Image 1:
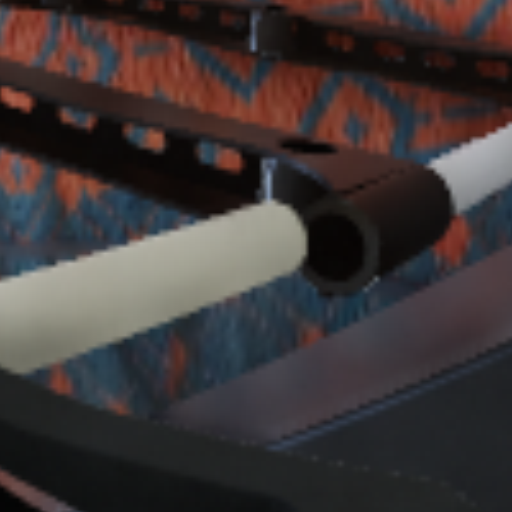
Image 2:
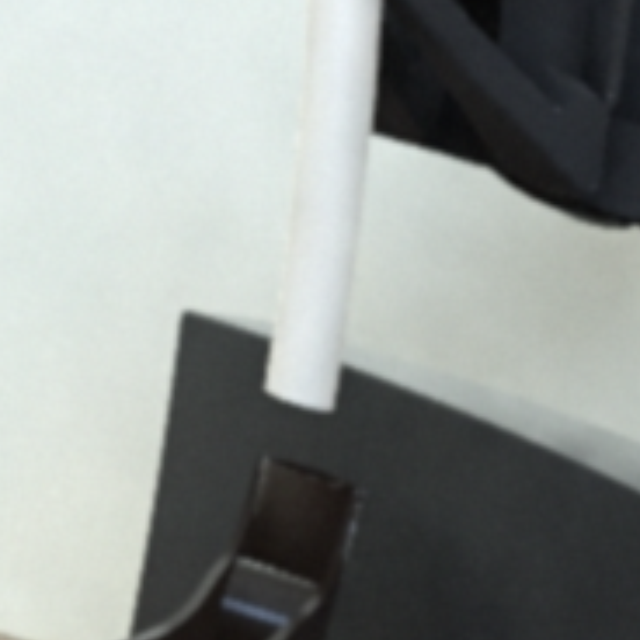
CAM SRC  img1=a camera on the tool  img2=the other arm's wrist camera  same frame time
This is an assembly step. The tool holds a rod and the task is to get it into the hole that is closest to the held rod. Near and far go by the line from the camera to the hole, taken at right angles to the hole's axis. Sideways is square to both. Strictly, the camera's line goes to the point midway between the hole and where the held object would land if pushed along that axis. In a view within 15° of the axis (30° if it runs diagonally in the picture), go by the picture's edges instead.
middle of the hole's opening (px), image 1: x=333, y=247
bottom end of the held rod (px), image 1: x=275, y=237
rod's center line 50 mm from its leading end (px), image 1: x=64, y=310
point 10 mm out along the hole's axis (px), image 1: x=306, y=260
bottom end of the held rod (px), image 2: x=299, y=398
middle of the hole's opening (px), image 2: x=310, y=472
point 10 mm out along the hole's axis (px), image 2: x=319, y=423
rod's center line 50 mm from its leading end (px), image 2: x=332, y=144
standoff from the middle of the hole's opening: 14.0 mm
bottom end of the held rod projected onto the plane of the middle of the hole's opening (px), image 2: x=287, y=467
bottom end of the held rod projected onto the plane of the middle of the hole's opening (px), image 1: x=315, y=220
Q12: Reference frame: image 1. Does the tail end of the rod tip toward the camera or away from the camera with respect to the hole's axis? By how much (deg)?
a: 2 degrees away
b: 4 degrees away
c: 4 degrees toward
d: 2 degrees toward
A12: b
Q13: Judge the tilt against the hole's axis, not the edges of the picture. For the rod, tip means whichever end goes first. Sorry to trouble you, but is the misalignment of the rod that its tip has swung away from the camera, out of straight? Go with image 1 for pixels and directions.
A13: No
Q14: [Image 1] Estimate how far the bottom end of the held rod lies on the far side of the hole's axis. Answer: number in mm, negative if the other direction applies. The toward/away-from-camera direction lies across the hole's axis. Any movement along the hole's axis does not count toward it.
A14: +1.2
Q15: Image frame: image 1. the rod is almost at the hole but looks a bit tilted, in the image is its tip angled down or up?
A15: its tip is angled down.
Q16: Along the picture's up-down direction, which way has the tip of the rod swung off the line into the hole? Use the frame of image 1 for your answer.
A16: Downward
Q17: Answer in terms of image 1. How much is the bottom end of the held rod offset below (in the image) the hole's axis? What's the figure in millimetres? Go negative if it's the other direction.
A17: -6.1
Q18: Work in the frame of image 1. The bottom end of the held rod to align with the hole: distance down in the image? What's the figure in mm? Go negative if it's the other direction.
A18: +6.1
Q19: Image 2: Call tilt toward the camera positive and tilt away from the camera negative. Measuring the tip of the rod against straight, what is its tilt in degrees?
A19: -5°
